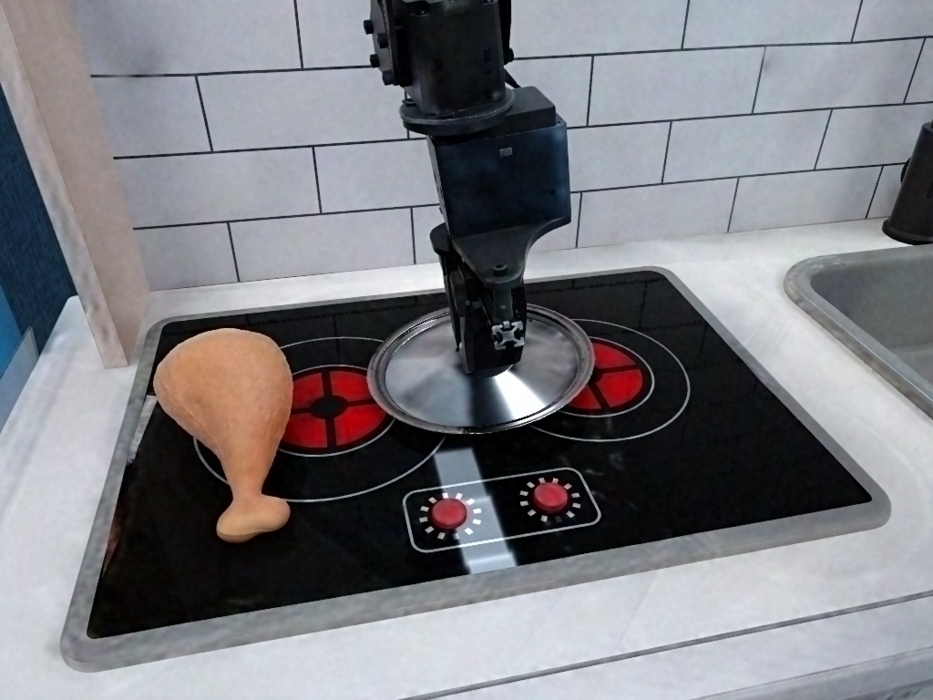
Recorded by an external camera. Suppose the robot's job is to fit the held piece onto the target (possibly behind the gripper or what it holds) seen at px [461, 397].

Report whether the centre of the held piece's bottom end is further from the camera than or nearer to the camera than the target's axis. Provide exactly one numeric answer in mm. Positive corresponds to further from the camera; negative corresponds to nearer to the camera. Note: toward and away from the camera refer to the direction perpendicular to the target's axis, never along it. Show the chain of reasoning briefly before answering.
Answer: Leading end at x=480, y=365, target at x=461, y=397
Gap along the axis ≈ 5.9 mm
Pushed straight on, it lands at x=480, y=376
Its miss has a component of 20.8 px further from the camera
Scale that way ≈ 1.38 px/mm
Offset = 20.8 / 1.38 = 15.1 mm
=> +15.1
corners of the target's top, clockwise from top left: x=162, y=322, x=658, y=268, x=878, y=502, x=80, y=644
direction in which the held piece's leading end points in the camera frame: [0.11, 0.82, 0.56]
